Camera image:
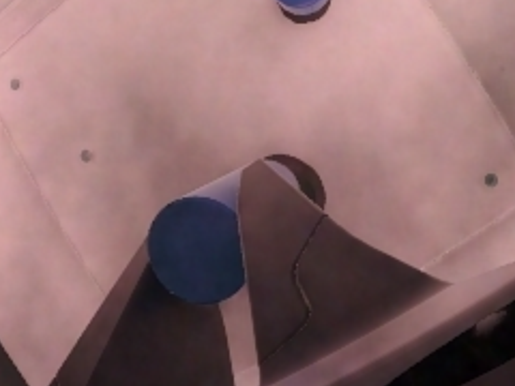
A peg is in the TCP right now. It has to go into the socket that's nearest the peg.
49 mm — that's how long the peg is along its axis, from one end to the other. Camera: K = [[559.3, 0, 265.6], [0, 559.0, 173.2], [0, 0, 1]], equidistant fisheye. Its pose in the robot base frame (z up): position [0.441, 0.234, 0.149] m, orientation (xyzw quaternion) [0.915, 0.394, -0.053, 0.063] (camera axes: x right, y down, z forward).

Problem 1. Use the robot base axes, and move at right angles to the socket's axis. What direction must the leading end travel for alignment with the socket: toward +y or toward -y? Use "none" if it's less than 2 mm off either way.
none

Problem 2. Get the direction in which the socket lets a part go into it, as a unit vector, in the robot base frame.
[0.00, 0.00, -1.00]

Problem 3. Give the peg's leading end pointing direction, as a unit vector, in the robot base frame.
[0.00, 0.08, -1.00]

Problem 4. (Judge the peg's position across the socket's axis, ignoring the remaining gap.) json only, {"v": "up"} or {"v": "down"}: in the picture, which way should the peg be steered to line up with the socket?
{"v": "down"}

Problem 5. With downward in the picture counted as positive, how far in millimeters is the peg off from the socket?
-2.2 mm

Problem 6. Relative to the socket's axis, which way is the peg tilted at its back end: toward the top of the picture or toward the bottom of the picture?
down

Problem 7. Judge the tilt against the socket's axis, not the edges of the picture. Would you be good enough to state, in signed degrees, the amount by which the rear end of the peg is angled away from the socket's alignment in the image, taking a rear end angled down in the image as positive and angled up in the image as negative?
+3°

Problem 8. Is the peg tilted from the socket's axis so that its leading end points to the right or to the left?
right
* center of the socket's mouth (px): (280, 199)
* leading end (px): (265, 194)
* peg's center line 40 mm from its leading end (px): (215, 236)
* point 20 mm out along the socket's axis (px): (268, 211)
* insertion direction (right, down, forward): [0.15, -0.07, 0.99]

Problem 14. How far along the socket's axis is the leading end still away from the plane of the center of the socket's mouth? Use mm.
Unclear from nearly end-on: roughly 3 to 17 mm. A side view would help.
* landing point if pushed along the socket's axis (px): (271, 190)
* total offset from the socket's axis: 3.1 mm
